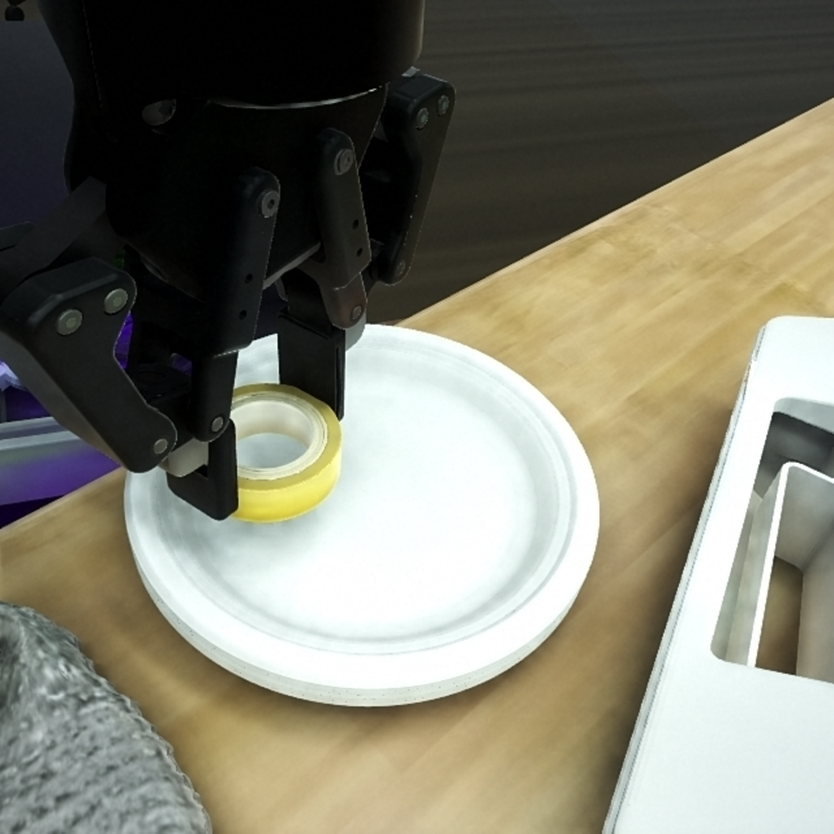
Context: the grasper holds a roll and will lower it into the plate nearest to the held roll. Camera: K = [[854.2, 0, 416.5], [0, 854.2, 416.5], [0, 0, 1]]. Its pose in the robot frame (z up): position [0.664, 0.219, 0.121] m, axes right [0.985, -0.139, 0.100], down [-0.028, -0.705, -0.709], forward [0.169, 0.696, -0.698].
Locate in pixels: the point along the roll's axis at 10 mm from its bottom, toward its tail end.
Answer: (266, 443)

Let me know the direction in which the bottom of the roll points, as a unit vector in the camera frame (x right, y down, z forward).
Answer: [-0.09, 0.72, 0.69]

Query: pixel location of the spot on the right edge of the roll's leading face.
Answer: (340, 467)

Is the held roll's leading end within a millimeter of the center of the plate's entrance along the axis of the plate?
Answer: no

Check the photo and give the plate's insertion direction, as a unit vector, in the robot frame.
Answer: [0.00, 0.00, -1.00]

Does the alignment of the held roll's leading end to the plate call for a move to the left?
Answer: no

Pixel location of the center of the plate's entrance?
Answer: (368, 465)

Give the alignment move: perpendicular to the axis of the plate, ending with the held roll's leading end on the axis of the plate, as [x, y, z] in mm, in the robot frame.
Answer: [32.9, 7.0, 0.0]

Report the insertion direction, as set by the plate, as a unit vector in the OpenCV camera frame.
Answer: [-0.10, 0.71, 0.70]

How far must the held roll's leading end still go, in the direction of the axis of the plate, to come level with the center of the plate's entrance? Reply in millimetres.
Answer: 9 mm

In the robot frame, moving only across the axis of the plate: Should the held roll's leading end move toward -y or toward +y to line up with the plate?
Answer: +y

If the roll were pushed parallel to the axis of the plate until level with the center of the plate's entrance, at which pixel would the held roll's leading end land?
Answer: (267, 485)

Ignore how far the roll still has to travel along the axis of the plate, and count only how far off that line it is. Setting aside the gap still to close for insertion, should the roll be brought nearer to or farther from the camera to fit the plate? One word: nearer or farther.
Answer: farther

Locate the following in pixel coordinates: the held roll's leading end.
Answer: (267, 466)
